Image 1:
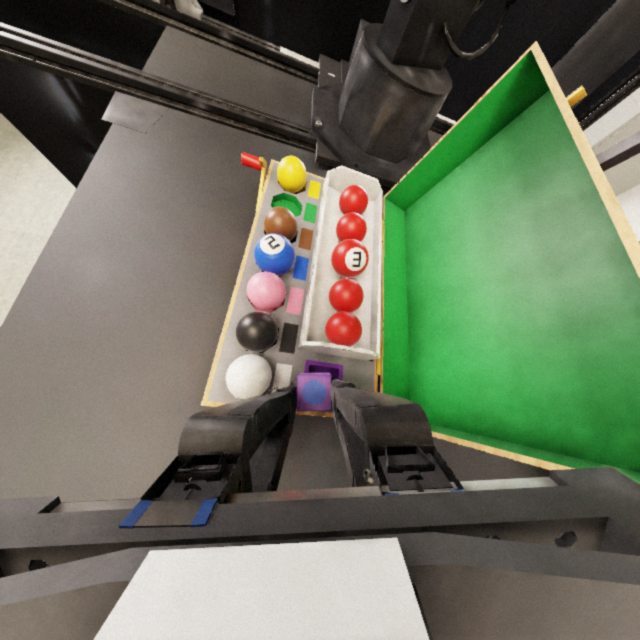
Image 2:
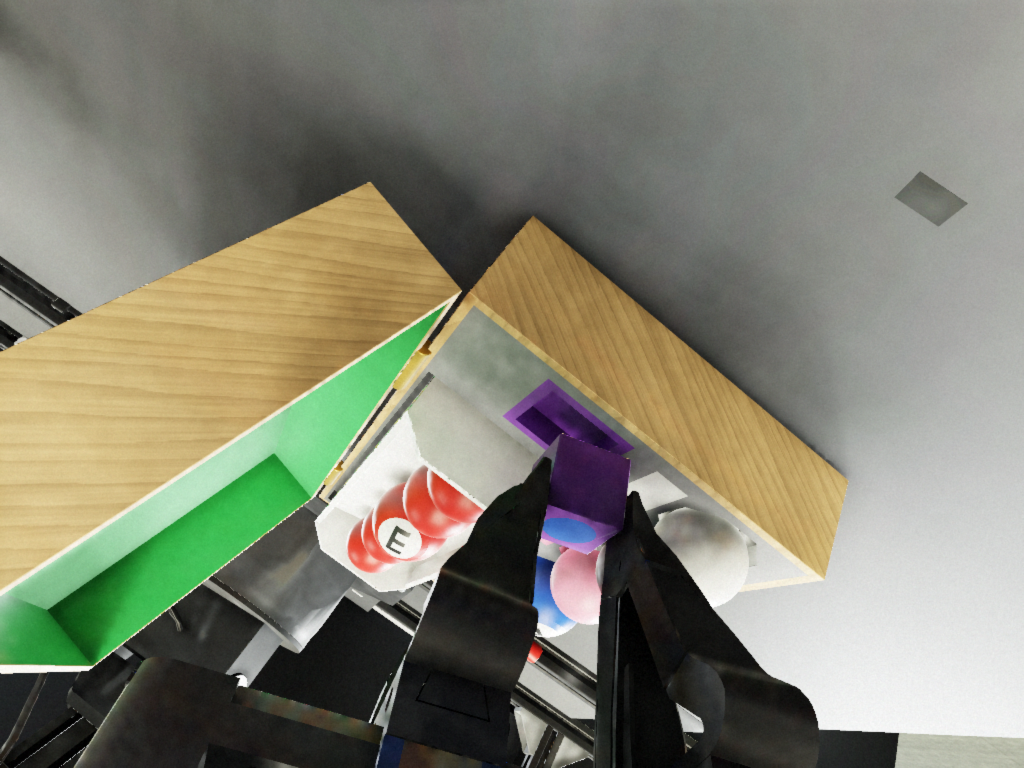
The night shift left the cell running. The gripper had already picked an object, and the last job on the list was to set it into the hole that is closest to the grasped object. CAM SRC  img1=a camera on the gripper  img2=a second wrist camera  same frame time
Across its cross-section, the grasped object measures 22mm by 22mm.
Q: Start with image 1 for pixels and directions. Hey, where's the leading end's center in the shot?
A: [315, 388]
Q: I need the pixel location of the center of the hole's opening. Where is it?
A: [322, 382]
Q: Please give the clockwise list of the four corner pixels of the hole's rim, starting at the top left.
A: [309, 364], [339, 369], [336, 401], [304, 397]
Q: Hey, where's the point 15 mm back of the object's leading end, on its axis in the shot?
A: [314, 391]
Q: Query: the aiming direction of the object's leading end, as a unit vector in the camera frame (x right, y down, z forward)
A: [0.01, 0.22, 0.98]
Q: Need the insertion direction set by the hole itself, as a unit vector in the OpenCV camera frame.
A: [-0.26, 0.28, 0.92]
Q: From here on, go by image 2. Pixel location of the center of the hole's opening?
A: [564, 431]
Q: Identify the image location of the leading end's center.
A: [580, 461]
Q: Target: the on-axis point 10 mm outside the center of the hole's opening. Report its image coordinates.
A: [550, 456]
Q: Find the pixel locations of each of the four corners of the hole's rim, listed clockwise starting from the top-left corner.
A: [514, 418], [552, 390], [619, 445], [575, 467]
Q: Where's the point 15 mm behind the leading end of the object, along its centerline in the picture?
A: [572, 507]
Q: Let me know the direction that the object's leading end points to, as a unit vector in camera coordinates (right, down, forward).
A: [0.21, -0.78, 0.59]
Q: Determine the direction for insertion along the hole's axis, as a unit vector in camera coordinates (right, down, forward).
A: [0.47, -0.69, 0.54]
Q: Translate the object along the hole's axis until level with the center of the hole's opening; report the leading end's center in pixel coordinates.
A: [591, 441]
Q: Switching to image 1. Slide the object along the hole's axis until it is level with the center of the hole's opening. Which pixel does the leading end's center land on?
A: [313, 387]
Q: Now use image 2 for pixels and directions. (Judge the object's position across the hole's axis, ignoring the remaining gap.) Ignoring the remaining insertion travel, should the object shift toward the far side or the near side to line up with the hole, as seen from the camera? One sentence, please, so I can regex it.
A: It should shift toward the far side.
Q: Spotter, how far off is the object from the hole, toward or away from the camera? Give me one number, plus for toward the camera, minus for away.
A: +2.2 mm
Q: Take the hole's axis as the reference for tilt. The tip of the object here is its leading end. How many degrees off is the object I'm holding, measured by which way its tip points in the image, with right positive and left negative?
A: -16°
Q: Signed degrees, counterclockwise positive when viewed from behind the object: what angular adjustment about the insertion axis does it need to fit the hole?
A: -9
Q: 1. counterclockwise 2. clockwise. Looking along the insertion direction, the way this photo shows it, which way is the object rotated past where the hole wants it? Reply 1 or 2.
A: 1
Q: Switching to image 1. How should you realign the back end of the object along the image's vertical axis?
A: Tilt it up
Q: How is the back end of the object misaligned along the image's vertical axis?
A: Tilted down
